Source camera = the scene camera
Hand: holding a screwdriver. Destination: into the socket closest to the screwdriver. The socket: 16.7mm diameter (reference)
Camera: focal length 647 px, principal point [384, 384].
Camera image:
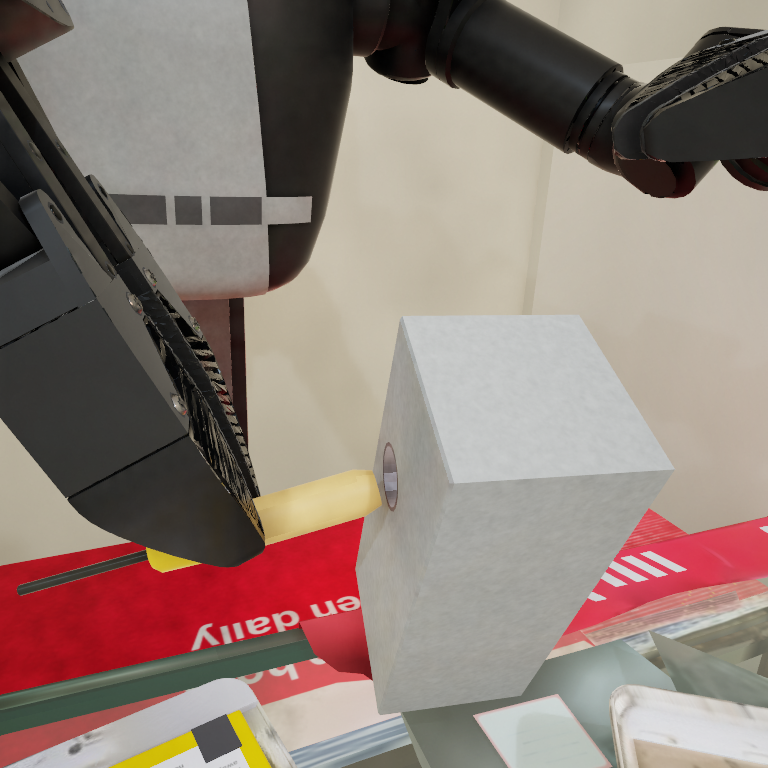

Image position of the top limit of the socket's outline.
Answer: [388, 445]
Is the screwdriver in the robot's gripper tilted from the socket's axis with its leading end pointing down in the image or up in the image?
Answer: up
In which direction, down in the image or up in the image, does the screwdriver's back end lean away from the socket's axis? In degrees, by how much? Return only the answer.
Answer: down, 12.5°
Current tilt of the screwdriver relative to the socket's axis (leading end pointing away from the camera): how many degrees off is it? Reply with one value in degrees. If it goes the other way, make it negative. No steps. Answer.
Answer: -6.6
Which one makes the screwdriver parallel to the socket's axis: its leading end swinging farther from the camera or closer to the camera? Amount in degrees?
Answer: farther, 6.6°
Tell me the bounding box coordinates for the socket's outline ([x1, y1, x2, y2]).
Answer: [383, 446, 397, 507]
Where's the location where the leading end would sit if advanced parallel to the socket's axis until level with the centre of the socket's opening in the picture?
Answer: [389, 486]
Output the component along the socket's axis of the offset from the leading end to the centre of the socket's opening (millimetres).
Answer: 3.8 mm
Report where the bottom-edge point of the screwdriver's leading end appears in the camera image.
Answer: [382, 507]
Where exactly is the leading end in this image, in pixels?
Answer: [376, 487]
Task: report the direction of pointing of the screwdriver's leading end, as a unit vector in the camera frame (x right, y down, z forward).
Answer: [0.96, -0.26, 0.13]
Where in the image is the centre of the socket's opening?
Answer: [390, 476]
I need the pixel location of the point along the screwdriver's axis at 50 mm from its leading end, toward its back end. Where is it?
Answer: [196, 540]
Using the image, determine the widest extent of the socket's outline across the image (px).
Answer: 61 px
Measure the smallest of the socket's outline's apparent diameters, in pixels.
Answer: 13 px
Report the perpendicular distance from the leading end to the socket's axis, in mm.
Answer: 3.0 mm
